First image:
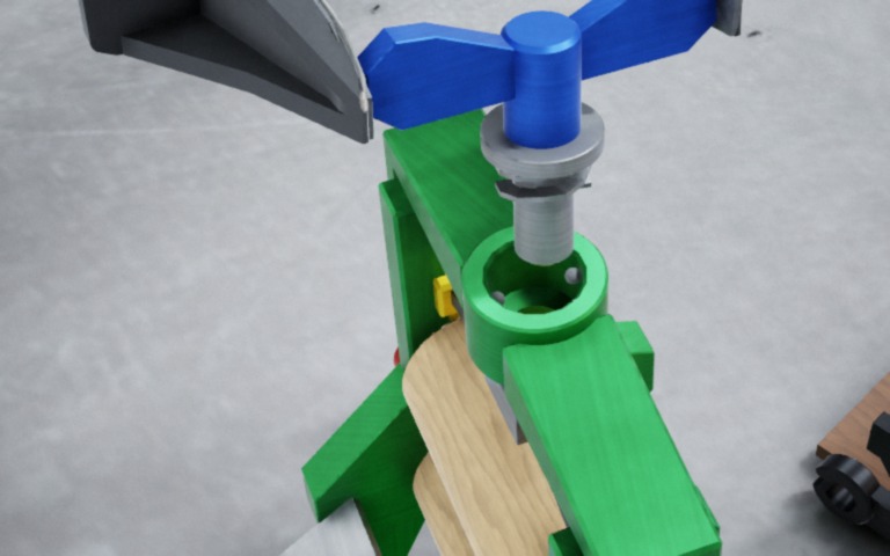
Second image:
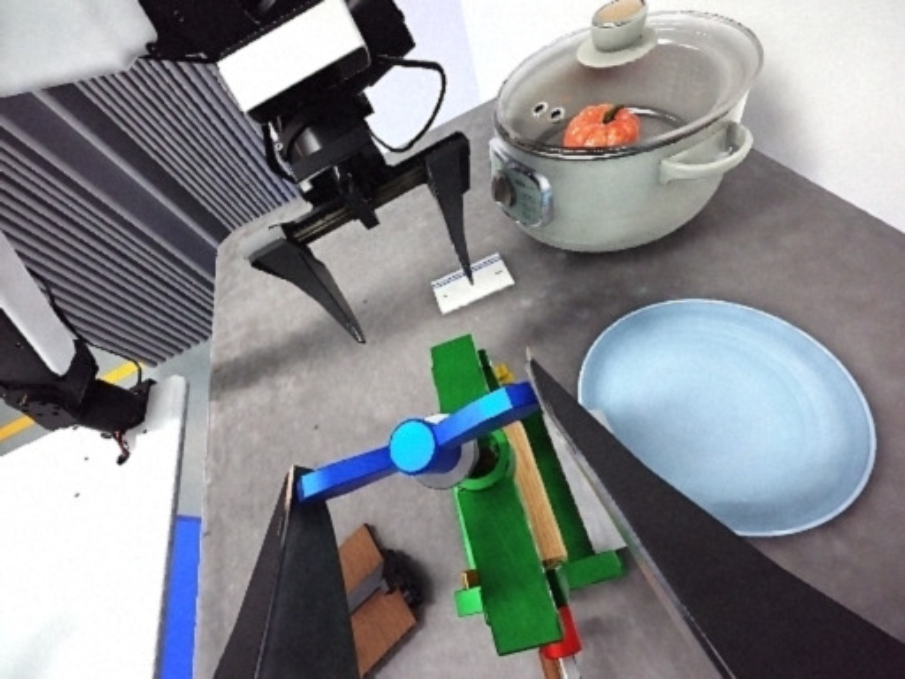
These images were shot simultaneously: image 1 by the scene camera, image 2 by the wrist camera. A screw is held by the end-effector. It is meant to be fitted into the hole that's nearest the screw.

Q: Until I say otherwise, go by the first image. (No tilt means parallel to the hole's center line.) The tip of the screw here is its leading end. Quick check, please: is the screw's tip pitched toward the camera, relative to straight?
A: Yes
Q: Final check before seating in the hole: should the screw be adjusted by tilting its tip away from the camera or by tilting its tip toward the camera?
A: It should be adjusted by tilting its tip 11° away from the camera.
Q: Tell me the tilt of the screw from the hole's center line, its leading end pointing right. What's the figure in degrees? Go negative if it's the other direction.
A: -1
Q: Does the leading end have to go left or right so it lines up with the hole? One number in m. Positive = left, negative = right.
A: +0.002
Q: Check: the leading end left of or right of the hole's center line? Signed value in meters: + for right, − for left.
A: +0.002
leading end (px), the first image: (544, 252)
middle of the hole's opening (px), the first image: (535, 275)
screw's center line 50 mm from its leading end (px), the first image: (540, 39)
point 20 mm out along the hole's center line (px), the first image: (532, 207)
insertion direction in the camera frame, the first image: [0.06, 0.66, 0.75]
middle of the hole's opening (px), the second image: (473, 452)
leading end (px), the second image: (465, 453)
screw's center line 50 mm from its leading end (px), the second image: (415, 446)
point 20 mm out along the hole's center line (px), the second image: (461, 439)
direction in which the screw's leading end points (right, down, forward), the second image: [0.31, 0.32, 0.89]
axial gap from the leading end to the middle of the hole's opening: 0.005 m
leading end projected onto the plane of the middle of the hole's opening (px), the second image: (468, 456)
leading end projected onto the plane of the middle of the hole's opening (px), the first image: (544, 268)
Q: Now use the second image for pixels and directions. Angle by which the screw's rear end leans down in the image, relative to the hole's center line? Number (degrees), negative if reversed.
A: +10
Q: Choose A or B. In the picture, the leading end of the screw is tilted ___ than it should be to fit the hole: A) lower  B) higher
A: B
